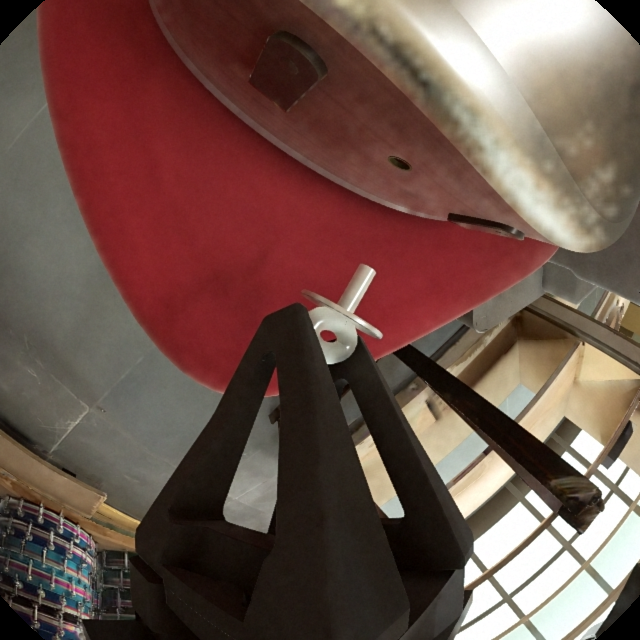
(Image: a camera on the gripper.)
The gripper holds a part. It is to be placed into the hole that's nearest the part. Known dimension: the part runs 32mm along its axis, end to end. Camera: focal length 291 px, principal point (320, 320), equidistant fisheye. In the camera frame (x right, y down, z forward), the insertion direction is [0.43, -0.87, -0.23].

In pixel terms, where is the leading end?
(367, 268)
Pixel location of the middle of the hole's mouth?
(399, 164)
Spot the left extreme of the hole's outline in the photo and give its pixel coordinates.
(389, 159)
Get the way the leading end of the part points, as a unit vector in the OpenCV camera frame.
[0.50, -0.87, 0.01]
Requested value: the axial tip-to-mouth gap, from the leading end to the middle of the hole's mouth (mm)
33.0
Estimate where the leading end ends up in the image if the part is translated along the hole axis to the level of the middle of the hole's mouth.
(413, 174)
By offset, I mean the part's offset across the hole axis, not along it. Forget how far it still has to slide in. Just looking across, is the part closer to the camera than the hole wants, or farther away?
farther away
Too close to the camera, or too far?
Too far.
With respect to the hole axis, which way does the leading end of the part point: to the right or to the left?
right
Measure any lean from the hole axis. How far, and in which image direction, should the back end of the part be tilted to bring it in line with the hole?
3° to the right
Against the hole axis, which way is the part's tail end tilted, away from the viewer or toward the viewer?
toward
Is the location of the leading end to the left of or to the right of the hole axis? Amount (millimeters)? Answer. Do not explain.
5.2 mm right
